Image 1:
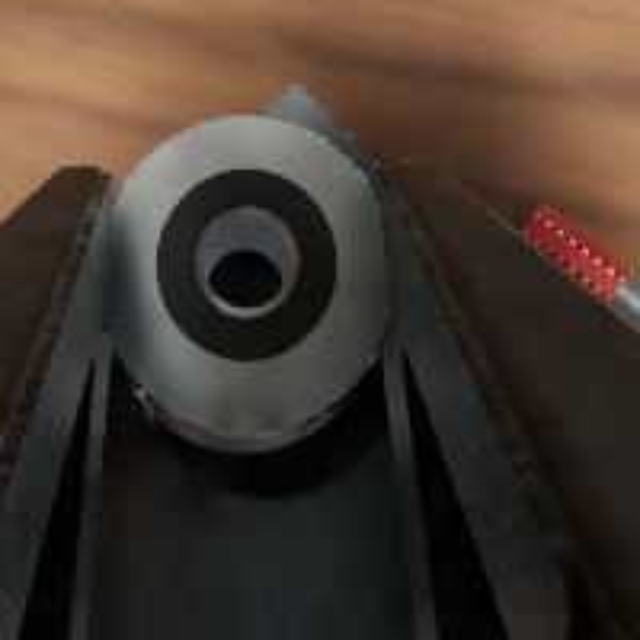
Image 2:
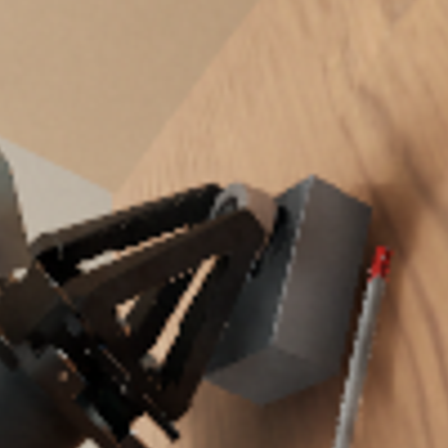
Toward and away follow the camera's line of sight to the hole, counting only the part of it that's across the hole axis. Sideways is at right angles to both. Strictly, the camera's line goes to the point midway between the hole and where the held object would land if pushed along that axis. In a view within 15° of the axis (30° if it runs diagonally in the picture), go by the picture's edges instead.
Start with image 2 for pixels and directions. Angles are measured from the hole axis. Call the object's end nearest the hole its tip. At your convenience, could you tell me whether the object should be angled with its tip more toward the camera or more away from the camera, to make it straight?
Toward
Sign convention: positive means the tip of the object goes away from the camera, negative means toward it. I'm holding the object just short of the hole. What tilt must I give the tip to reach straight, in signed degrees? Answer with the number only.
-5
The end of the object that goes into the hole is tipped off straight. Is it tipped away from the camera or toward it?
away
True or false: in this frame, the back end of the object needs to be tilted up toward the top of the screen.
True
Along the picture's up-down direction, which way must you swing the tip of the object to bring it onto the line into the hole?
Downward
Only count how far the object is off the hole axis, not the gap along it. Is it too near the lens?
No
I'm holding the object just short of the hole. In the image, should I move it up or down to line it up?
down
